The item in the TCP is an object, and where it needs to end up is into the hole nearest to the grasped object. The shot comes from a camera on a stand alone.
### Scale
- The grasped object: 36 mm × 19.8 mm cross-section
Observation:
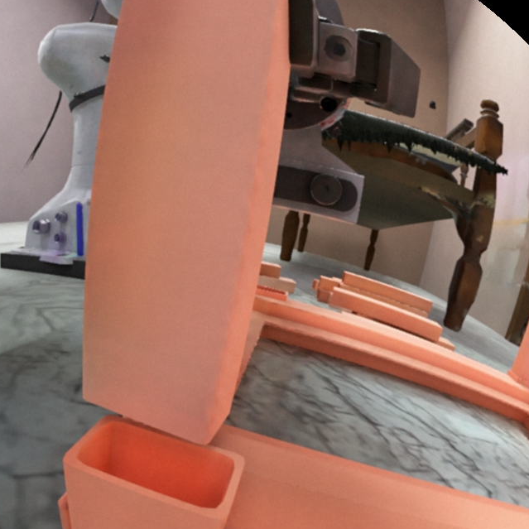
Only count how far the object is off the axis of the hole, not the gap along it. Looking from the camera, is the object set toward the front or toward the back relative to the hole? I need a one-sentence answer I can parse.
It is set toward the back.
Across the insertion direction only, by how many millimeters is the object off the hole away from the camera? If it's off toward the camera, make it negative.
+15 mm
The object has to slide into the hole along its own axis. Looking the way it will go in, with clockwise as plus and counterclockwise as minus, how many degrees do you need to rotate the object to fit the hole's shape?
-5°
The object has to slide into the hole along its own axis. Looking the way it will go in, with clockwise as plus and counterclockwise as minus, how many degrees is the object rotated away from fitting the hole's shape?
+5°
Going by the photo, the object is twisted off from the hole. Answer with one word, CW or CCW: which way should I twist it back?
CCW
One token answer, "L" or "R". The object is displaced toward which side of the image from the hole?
L
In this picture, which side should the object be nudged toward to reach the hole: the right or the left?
It should be nudged toward the right.
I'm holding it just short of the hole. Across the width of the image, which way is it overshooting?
To the left.
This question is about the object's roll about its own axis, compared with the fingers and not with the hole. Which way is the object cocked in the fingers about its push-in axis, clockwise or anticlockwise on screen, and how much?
clockwise, 3°
